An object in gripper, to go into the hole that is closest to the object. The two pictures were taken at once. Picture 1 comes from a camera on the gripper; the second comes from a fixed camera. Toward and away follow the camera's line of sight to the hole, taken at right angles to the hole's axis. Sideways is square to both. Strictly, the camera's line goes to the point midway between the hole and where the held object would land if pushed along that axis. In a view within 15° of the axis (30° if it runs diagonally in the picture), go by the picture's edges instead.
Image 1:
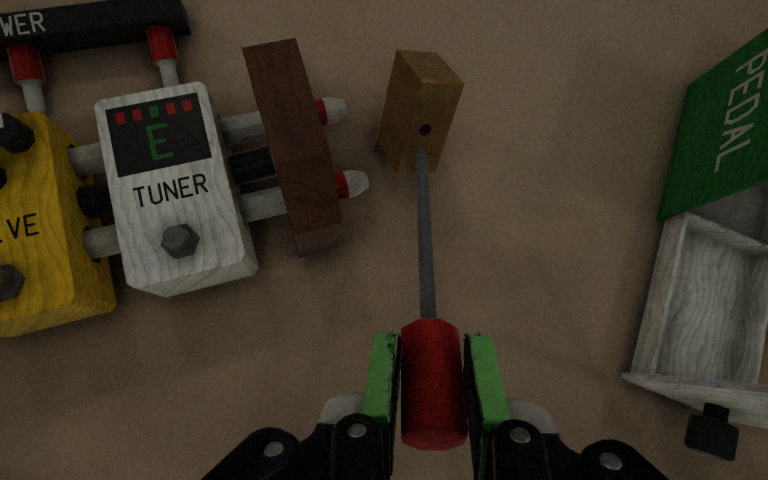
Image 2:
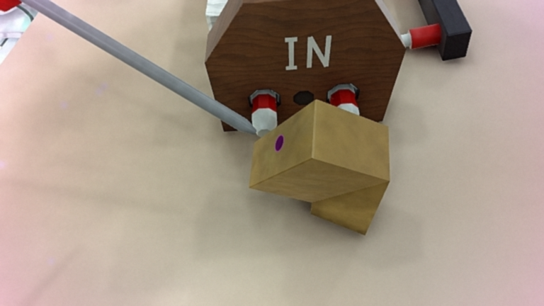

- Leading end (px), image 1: (420, 149)
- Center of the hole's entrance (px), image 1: (425, 130)
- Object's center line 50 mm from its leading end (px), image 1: (424, 219)
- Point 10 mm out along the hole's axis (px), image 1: (432, 140)
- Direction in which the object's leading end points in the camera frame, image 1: [0.03, -0.74, 0.67]
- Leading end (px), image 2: (255, 132)
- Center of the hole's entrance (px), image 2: (279, 143)
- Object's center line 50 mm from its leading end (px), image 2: (150, 69)
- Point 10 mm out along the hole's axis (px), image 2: (258, 136)
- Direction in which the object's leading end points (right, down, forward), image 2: [0.85, 0.50, 0.19]
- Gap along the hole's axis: 8.9 mm
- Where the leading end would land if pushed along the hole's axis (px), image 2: (273, 138)
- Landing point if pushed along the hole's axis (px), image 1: (414, 139)
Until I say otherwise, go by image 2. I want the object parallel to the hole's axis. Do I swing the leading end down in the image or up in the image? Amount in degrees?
Up, 14°
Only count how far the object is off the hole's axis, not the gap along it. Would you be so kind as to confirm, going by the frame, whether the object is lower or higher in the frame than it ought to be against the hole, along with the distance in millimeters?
Higher, 1.4 mm
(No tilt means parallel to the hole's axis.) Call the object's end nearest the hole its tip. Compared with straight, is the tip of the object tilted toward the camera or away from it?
The tip is tilted 14° toward the camera.
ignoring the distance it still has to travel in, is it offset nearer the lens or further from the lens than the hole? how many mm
further from the lens, 7.2 mm
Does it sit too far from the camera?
Yes.
